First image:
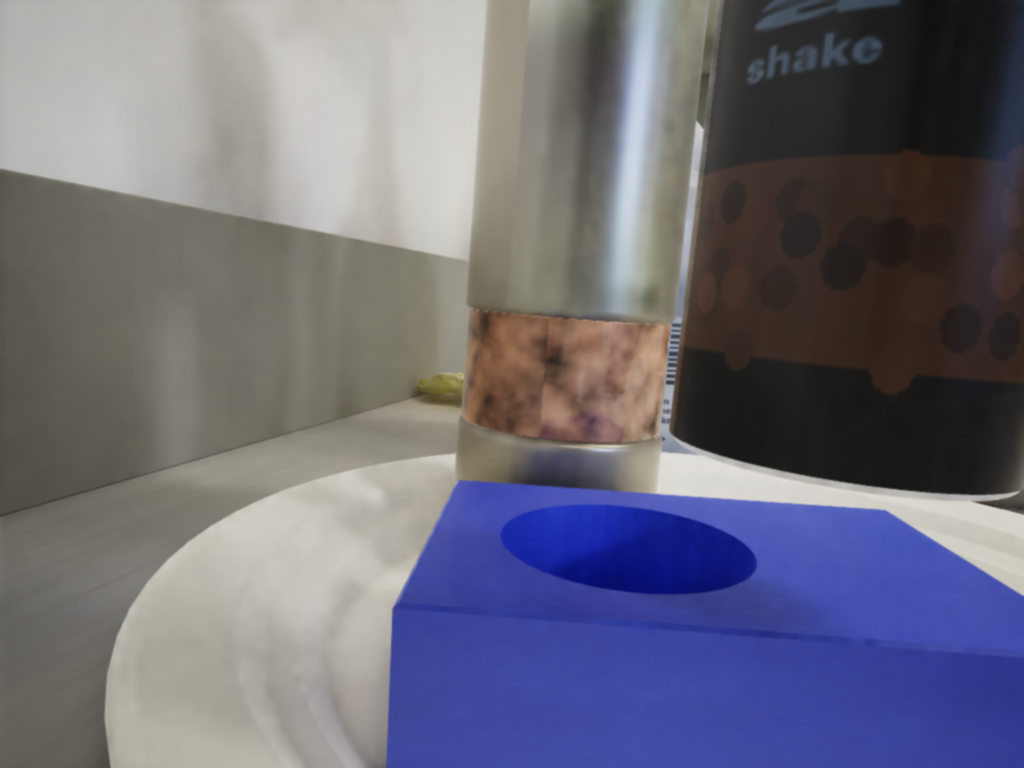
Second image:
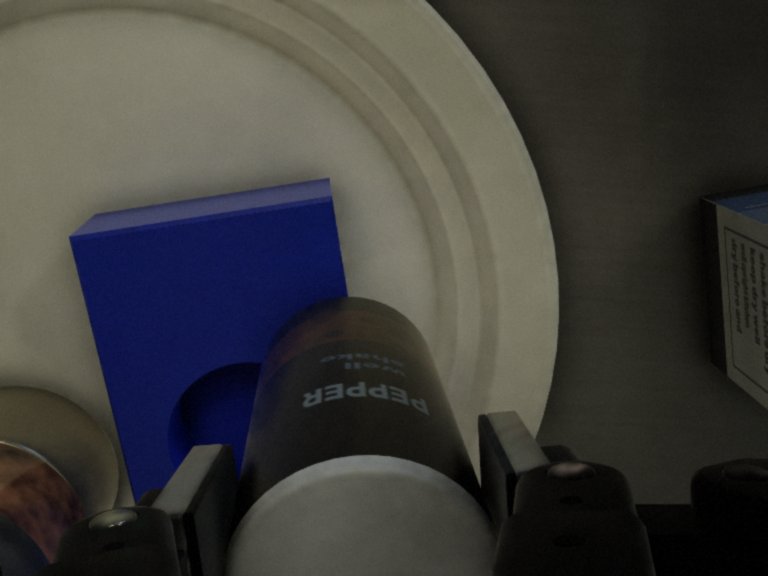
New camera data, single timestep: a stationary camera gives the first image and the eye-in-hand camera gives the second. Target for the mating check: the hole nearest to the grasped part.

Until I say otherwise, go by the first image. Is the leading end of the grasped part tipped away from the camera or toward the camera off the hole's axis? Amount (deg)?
0.8° toward
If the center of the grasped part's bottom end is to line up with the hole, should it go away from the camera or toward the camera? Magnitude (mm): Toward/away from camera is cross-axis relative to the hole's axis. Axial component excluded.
22 mm away
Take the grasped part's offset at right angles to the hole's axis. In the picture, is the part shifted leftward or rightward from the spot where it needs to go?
It's shifted rightward.
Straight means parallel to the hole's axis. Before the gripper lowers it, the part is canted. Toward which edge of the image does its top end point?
Right
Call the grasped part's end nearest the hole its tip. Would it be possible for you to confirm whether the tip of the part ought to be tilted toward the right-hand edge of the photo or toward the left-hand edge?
It ought to be tilted toward the right-hand edge.
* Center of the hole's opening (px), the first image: (625, 541)
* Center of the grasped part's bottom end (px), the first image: (830, 457)
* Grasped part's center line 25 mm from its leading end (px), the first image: (859, 255)
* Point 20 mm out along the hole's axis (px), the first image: (634, 425)
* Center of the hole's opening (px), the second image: (250, 439)
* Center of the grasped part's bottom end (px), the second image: (347, 379)
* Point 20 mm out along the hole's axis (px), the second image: (245, 476)
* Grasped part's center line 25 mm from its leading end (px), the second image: (351, 422)
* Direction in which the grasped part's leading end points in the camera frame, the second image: [-0.07, -0.25, 0.97]
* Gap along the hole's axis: 22 mm
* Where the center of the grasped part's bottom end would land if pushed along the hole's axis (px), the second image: (344, 347)
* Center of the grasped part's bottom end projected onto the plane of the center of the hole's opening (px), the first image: (810, 626)
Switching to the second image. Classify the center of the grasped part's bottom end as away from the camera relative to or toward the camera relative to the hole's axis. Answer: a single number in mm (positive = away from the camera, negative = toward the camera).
-26
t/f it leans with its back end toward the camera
true
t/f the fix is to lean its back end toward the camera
false
